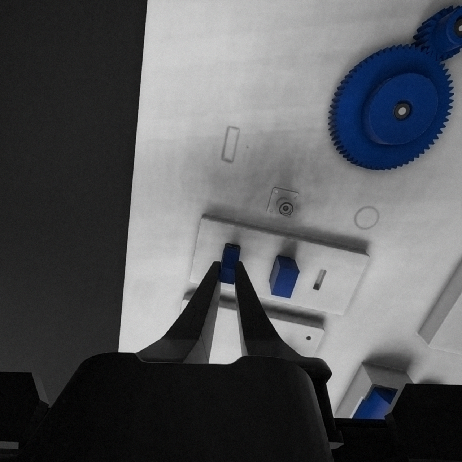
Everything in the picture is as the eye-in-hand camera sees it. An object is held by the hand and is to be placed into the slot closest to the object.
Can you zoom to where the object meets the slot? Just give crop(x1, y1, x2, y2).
crop(170, 210, 270, 310)
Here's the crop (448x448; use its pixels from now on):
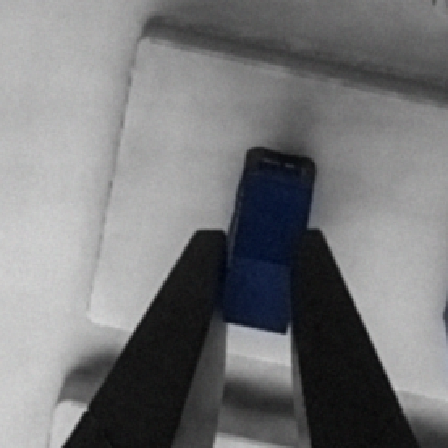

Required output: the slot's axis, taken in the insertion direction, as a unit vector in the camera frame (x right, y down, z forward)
[0.05, -0.34, 0.94]

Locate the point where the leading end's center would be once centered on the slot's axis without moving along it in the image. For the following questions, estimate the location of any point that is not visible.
(267, 221)

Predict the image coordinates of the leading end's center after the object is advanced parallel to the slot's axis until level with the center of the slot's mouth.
(269, 217)

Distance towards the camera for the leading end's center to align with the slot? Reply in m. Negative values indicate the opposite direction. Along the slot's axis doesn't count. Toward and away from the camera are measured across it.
0.000

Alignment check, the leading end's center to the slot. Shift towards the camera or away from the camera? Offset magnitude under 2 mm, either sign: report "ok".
ok

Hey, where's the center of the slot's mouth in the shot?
(267, 219)

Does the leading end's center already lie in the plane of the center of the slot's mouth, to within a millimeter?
yes

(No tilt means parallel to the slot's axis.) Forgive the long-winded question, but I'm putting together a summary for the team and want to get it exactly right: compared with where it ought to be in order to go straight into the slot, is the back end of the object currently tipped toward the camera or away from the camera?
Toward

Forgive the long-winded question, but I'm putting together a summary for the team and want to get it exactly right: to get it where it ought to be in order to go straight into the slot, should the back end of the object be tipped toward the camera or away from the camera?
Away

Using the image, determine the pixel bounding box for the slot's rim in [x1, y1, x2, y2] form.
[231, 157, 305, 278]

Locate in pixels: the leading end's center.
(269, 220)

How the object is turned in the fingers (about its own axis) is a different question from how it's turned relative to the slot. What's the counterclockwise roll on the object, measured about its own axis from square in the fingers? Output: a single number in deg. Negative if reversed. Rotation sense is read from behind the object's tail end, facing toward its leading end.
-12

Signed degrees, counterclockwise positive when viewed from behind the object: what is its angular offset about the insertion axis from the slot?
+2

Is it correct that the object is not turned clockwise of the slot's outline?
Yes
